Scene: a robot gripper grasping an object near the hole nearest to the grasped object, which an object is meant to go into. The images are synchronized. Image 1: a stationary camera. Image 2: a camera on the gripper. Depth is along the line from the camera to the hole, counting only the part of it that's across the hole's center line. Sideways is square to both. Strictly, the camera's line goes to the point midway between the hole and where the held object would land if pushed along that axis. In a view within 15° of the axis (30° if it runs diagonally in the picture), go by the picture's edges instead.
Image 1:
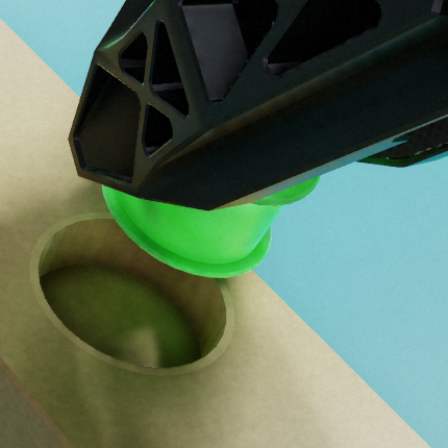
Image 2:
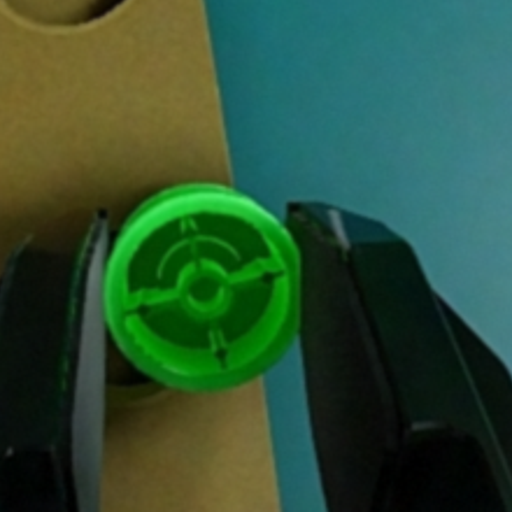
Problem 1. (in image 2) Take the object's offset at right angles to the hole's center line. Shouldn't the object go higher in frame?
No

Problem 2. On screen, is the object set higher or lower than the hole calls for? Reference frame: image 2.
higher

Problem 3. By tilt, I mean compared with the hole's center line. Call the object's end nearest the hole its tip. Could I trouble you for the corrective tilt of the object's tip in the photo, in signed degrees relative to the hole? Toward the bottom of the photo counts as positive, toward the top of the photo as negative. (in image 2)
+5°

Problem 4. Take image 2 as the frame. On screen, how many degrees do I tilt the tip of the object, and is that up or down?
5°, down

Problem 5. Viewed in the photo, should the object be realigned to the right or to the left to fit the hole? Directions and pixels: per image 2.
Left

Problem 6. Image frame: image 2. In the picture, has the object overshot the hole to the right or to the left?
It has overshot to the right.

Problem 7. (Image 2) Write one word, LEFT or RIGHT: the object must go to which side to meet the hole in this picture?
LEFT
